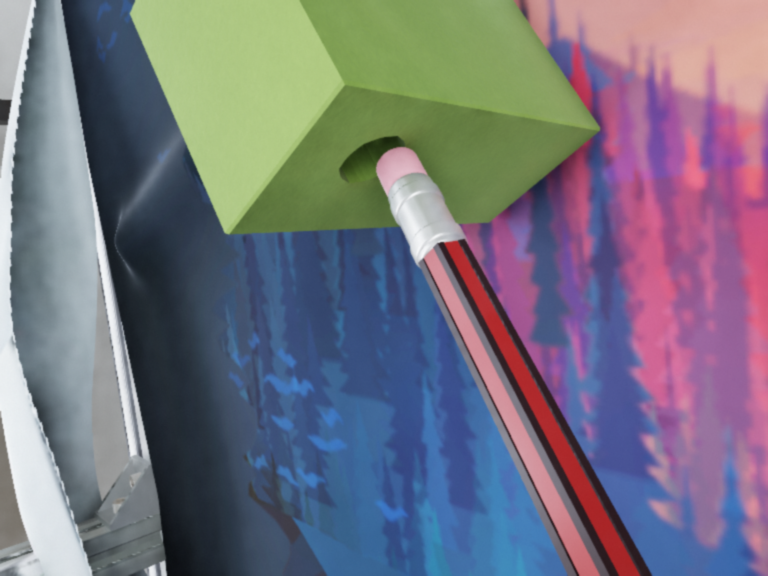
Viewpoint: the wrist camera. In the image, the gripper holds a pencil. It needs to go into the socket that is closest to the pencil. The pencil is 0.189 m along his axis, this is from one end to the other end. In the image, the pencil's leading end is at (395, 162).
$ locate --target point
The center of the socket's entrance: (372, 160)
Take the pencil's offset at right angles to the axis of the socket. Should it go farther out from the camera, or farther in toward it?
Farther in toward the camera, 3 mm.
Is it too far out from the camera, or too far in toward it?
Too far out from the camera, 3 mm.
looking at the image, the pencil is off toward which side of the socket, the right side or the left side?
the right side
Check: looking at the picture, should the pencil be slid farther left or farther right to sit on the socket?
Farther left
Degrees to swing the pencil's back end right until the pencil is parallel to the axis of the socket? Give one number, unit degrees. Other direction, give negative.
1
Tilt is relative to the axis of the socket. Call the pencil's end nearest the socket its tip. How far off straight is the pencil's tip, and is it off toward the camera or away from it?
20°, away from the camera
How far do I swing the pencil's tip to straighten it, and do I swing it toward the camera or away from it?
20°, toward the camera
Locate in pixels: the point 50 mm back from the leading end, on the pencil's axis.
(533, 429)
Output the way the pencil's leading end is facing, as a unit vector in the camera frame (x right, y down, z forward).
[-0.31, -0.74, 0.59]
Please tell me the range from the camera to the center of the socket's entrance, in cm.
10.4 cm
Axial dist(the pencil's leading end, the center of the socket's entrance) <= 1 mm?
Yes
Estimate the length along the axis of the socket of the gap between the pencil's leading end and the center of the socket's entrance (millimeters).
1 mm
